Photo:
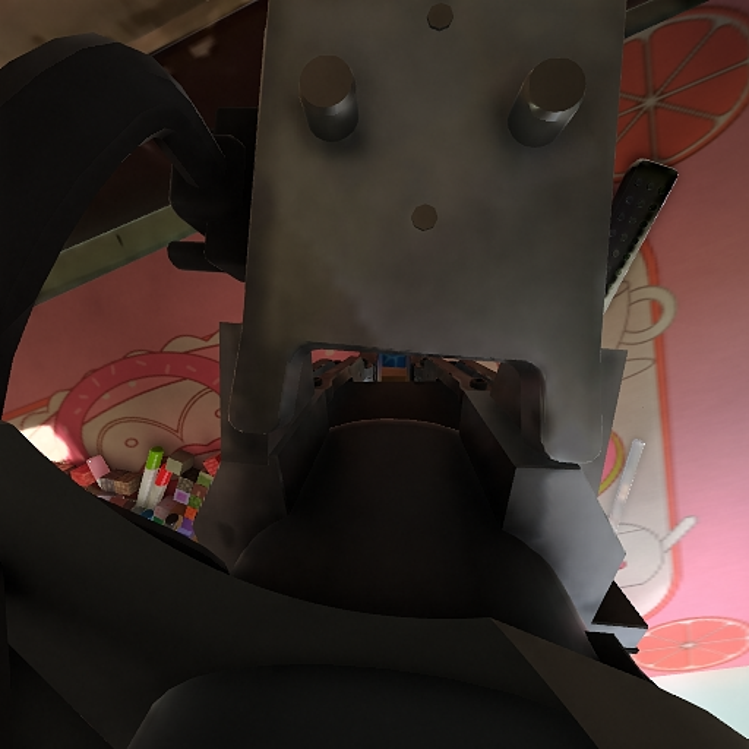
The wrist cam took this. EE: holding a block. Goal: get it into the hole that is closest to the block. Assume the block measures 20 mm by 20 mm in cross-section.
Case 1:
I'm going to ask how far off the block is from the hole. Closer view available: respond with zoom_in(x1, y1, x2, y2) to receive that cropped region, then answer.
zoom_in(320, 300, 470, 450)
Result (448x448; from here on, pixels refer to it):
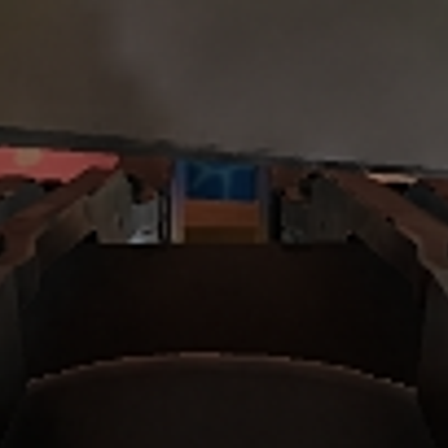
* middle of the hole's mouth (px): (219, 236)
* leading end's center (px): (227, 193)
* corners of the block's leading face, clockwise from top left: (178, 198), (203, 184), (273, 189), (254, 204)
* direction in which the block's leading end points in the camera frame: [0.01, 0.97, 0.24]
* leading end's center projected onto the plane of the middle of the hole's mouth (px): (226, 243)
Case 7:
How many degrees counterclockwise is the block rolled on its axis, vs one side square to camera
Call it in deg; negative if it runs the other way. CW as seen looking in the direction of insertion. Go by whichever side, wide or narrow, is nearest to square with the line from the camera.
-17
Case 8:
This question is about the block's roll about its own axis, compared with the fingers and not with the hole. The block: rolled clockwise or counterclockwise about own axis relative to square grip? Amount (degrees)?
17° clockwise
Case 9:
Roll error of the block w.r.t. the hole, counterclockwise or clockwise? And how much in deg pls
18° clockwise
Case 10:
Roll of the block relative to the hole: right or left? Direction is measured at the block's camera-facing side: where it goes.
left
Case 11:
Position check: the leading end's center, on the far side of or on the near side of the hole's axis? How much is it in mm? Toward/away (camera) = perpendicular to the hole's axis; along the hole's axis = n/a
Can't tell exactly from this view: probably between 14.0 mm to the near side and 7.0 mm to the far side. A closer look or another angle would help.
